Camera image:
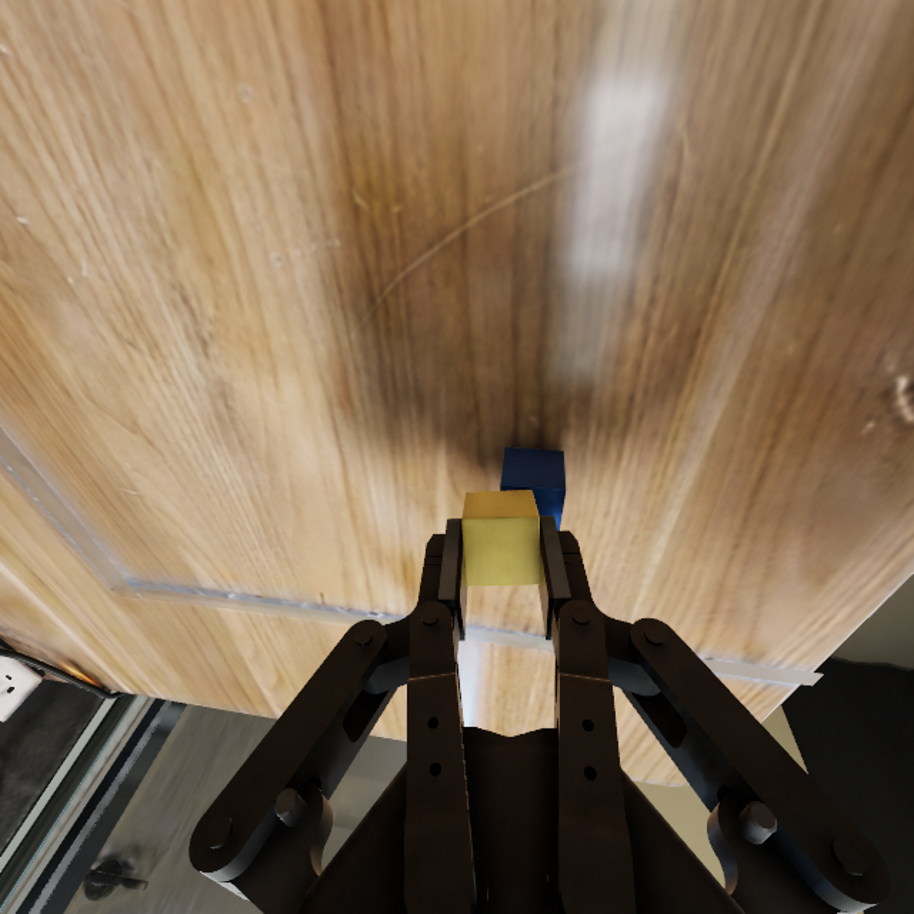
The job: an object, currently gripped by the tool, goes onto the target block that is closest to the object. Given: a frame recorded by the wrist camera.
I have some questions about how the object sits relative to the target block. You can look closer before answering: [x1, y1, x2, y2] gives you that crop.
[420, 410, 630, 620]
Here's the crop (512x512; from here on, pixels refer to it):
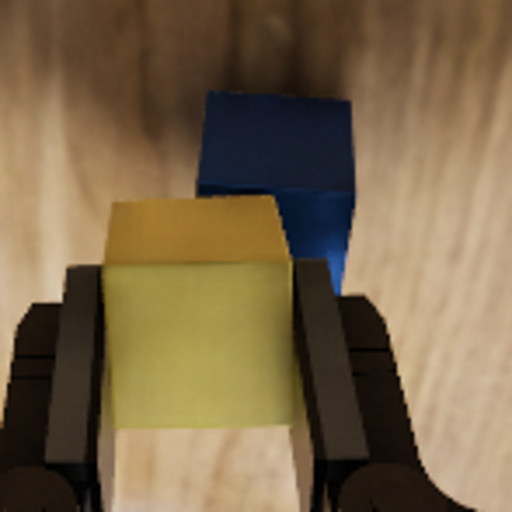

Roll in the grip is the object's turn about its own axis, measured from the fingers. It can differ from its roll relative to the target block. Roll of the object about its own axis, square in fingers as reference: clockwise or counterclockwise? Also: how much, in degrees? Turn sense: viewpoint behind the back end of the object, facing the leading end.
counterclockwise, 0.3 degrees

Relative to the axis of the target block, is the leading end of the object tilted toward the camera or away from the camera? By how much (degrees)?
away, 22.7 degrees

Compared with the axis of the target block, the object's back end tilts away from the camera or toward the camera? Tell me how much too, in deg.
toward, 22.7 degrees
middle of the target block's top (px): (270, 246)
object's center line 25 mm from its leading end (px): (199, 345)
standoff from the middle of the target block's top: 7 mm
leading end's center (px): (195, 271)

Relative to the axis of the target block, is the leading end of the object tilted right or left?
left

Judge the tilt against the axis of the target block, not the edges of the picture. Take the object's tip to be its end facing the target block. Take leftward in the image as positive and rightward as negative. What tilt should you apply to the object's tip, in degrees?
-4.8°
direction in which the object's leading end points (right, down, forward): [0.07, -0.27, 0.96]

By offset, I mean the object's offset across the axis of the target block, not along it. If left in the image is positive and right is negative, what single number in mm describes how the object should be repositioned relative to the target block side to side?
-12 mm

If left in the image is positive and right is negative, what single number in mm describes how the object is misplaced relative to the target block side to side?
+12 mm
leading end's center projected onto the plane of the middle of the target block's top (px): (198, 242)
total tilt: 23.2 degrees
